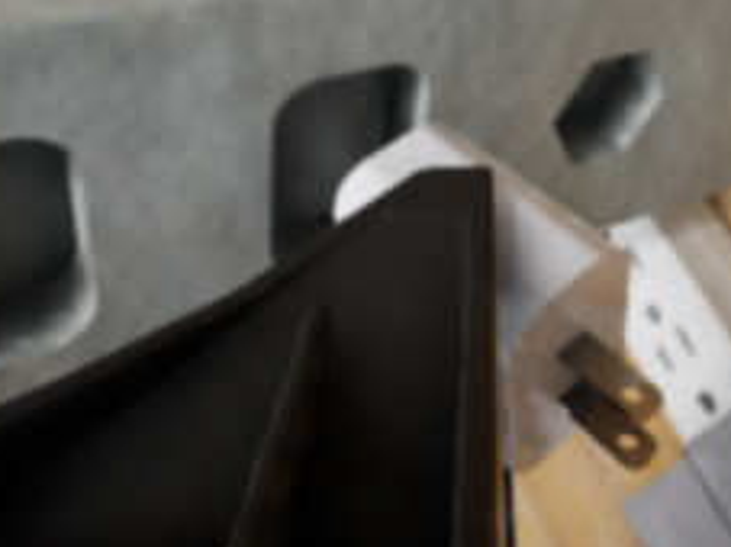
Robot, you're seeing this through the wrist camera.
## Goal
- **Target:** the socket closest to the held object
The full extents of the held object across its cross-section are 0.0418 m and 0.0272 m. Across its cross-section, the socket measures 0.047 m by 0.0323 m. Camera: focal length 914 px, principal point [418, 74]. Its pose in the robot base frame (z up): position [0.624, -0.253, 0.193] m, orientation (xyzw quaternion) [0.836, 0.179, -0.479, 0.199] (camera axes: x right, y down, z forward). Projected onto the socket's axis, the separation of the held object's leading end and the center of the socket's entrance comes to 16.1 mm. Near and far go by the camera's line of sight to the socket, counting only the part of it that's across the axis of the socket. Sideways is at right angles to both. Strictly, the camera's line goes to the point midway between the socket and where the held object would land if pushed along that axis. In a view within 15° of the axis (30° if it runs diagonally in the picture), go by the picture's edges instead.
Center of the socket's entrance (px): [349, 174]
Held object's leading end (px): [403, 225]
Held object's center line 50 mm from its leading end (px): [612, 403]
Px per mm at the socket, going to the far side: 3.6
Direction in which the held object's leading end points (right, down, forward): [-0.64, -0.43, 0.64]
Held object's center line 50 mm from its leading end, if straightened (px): [563, 435]
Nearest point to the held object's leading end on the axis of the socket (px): [386, 224]
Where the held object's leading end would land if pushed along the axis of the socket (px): [365, 175]
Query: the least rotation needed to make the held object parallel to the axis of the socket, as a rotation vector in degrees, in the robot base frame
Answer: [0, -11, -1]
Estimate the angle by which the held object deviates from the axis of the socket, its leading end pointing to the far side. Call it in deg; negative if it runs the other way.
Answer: -5
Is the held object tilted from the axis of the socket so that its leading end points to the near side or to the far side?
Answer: Near side
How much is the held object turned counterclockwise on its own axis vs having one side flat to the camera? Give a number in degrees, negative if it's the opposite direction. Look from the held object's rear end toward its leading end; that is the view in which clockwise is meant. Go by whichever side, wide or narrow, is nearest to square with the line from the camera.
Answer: -26
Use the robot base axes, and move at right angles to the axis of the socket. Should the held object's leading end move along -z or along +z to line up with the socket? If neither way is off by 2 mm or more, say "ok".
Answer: +z
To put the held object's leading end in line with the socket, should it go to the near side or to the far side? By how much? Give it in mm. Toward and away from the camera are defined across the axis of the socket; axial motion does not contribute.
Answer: Near side, 3.1 mm
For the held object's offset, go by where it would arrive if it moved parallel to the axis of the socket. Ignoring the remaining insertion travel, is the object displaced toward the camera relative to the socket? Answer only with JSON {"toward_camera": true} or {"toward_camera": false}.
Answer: {"toward_camera": false}
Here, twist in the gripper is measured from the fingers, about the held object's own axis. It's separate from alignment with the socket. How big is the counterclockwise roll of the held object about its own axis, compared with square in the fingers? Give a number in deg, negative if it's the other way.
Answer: -1
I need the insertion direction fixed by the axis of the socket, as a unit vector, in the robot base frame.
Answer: [-1.00, 0.00, 0.00]
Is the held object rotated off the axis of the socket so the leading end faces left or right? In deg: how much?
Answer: Left, 10°
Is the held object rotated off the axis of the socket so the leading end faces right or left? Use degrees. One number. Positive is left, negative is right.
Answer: 10
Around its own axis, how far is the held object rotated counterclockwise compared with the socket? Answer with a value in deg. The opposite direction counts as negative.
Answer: 13
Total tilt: 11°
